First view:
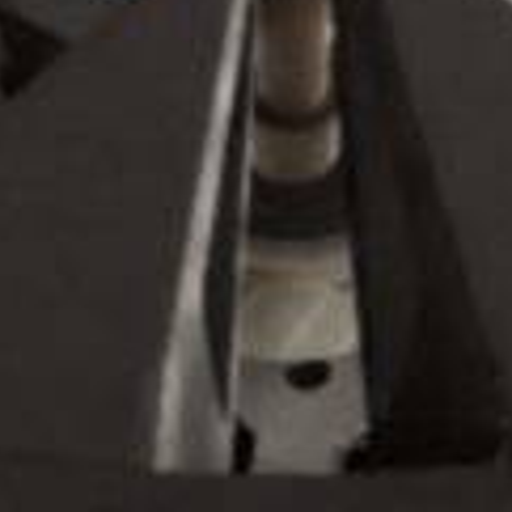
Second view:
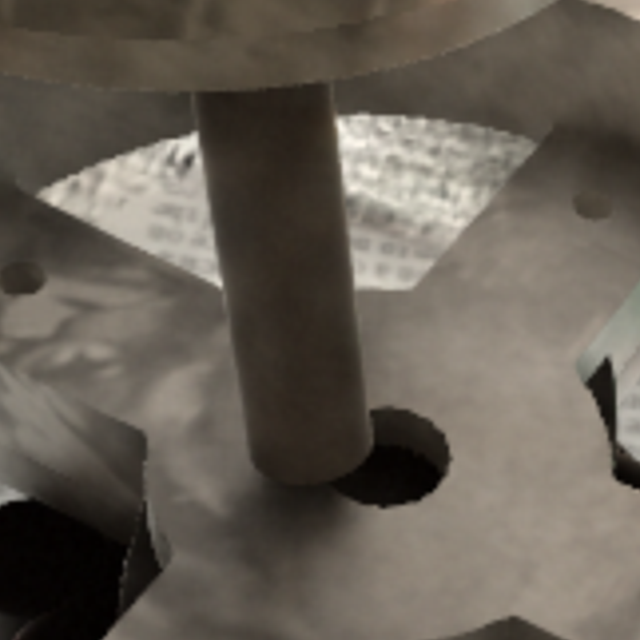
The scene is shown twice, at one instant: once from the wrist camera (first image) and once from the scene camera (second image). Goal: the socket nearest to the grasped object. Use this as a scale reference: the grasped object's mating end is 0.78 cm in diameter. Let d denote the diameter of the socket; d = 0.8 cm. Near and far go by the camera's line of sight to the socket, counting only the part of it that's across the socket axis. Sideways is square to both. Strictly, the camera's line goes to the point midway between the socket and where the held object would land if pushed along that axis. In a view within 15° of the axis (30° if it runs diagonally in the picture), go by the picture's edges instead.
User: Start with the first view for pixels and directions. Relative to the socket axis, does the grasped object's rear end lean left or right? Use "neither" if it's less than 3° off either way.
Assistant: Right

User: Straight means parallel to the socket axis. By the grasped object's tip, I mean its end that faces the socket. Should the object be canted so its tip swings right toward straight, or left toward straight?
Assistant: Right

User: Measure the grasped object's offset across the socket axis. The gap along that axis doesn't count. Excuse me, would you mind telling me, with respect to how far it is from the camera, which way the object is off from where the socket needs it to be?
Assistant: Too far from the camera

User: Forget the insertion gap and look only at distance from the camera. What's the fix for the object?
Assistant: Move it toward the camera.

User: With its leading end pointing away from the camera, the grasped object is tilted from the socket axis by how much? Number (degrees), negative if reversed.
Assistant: -5.0

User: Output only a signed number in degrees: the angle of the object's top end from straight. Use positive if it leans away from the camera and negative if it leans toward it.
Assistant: 5.0

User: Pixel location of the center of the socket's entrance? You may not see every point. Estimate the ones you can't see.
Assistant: (307, 370)

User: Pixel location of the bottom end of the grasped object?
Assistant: (290, 347)

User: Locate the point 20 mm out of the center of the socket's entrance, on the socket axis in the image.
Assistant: (289, 344)

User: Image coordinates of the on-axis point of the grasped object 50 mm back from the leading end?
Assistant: (291, 206)

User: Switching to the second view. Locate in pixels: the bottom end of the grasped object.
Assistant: (310, 444)

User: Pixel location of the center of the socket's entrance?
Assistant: (385, 456)

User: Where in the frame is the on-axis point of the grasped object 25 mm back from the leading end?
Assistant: (266, 124)

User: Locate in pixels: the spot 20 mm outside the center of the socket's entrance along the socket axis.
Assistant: (396, 259)

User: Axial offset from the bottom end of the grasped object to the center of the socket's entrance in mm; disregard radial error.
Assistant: 2.2 mm

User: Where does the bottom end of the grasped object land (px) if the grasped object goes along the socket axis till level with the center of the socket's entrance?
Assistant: (310, 465)

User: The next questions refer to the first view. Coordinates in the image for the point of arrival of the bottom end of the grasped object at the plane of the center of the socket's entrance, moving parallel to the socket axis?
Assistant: (292, 350)

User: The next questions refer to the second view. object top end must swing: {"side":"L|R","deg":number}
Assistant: {"side":"R","deg":6.4}

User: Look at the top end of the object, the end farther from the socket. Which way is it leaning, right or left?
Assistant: Left
